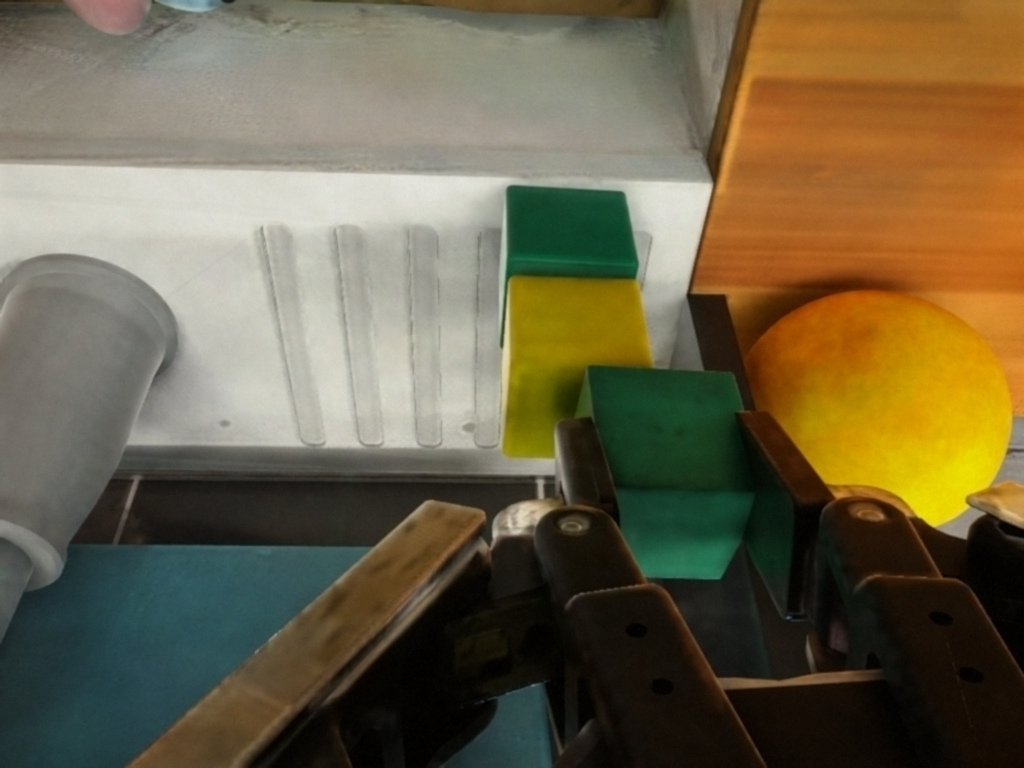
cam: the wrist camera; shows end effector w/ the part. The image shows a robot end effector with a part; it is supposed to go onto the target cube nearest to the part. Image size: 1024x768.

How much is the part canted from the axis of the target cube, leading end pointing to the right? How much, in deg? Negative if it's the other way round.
-1

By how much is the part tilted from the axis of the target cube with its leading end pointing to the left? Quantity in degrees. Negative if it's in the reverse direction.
1

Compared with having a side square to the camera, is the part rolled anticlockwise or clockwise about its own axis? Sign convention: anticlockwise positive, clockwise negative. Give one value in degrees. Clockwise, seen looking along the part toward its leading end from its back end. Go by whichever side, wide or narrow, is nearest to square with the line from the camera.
-20

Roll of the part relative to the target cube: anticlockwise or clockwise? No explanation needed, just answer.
Clockwise

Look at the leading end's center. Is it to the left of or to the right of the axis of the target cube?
Right

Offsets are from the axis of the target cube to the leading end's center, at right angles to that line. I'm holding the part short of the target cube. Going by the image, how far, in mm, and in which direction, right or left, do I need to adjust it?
14.5 mm, left

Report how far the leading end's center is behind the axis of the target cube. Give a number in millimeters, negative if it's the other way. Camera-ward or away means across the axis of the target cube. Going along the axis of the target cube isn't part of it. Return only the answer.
-1.1

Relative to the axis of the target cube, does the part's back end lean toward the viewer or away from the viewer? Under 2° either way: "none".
none

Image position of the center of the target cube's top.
(574, 418)

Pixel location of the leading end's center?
(644, 416)

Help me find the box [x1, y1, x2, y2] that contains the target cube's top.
[502, 368, 654, 463]

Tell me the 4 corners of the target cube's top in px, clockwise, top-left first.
(509, 368), (654, 372), (632, 463), (502, 460)

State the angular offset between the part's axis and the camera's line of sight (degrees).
50°

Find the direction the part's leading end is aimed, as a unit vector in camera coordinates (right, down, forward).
[-0.04, -0.73, 0.68]

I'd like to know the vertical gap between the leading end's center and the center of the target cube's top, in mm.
2.6 mm

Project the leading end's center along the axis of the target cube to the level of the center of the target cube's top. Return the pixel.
(643, 407)
